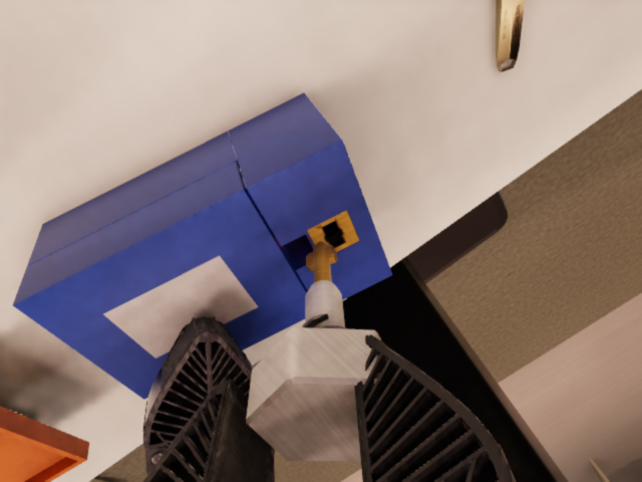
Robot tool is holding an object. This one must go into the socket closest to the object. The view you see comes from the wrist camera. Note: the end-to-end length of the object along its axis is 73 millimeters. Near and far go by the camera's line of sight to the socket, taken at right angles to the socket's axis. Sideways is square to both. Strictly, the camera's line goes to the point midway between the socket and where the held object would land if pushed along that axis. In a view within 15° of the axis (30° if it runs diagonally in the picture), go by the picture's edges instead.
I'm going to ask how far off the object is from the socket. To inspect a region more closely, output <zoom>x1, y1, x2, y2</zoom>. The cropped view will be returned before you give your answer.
<zoom>240, 180, 400, 340</zoom>
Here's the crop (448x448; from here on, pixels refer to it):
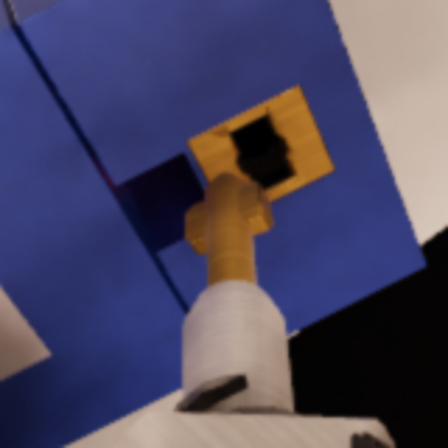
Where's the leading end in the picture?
(226, 179)
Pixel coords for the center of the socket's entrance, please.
(263, 156)
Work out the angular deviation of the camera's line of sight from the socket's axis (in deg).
41 degrees
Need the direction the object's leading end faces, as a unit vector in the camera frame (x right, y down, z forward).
[-0.03, -0.60, 0.80]
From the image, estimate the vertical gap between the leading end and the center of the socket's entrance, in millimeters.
9.7 mm
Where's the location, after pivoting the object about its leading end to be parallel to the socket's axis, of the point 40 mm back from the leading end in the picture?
(331, 393)
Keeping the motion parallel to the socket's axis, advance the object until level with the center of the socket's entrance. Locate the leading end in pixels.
(206, 139)
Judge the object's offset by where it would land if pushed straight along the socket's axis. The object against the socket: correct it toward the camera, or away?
away
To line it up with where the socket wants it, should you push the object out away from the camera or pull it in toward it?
Push out
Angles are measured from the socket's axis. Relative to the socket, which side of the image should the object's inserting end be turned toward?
Left
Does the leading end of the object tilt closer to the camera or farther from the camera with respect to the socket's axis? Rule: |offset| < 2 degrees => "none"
farther
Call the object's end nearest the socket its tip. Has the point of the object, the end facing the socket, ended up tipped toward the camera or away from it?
Away from it
